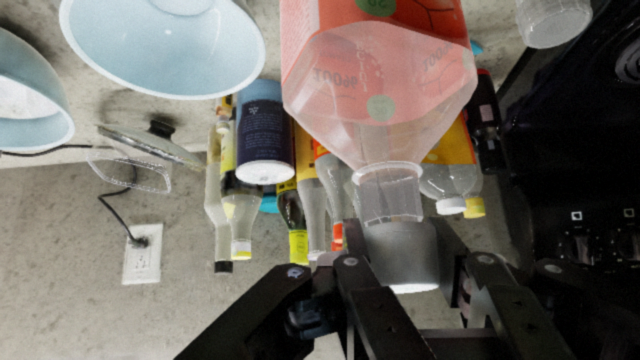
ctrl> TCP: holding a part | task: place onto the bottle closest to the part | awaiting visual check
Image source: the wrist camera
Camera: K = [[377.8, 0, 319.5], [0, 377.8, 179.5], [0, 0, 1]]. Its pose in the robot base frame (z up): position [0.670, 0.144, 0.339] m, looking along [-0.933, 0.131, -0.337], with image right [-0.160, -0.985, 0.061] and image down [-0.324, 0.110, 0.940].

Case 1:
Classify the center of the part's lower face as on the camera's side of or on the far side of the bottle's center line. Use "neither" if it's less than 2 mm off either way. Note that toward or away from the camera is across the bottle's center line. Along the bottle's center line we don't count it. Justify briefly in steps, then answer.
Leading end at (395, 231), bottle at (393, 222)
Gap along the axis ≈ 5.7 mm
Pushed straight on, it lands at (394, 218)
Its miss has a component of 3.1 px towards the camera
Scale that way ≈ 0.51 px/mm
Offset = 3.1 / 0.51 = 6.1 mm
Answer: camera's side
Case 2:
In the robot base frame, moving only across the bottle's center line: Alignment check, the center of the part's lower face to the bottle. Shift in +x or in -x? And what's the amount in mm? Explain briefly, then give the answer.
Move right ≈ -0.6 mm, along [0.05, -1.00, 0.00]
Move away from the camera ≈ 6.2 mm, along [-1.00, -0.05, 0.00]
x: -0.6 × 0.05 + 6.2 × -1.0 = -6.2 mm
Answer: -x, 6.2 mm
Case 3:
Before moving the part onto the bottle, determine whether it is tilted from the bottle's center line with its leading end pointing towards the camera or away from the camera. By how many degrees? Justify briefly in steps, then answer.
If it were straight, the part would be seen about 79° from end-on
It's seen about 75° from end-on
Its tail end leans 79 - 75 = 4° towards the camera, so its leading end points away from the camera
Answer: away, 4°
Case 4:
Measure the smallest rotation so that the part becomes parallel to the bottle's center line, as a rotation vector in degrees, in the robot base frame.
[1, -4, 0]
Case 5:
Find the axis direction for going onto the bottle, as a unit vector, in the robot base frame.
[0.00, 0.00, -1.00]
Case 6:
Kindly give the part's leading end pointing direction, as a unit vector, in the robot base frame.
[-0.06, -0.02, -1.00]
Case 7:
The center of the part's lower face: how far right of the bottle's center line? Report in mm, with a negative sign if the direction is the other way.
+0.6
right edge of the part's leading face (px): (435, 228)
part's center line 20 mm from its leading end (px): (401, 280)
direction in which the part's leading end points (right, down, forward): [-0.03, -0.92, 0.39]
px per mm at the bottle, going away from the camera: 0.5
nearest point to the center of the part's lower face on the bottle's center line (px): (394, 234)
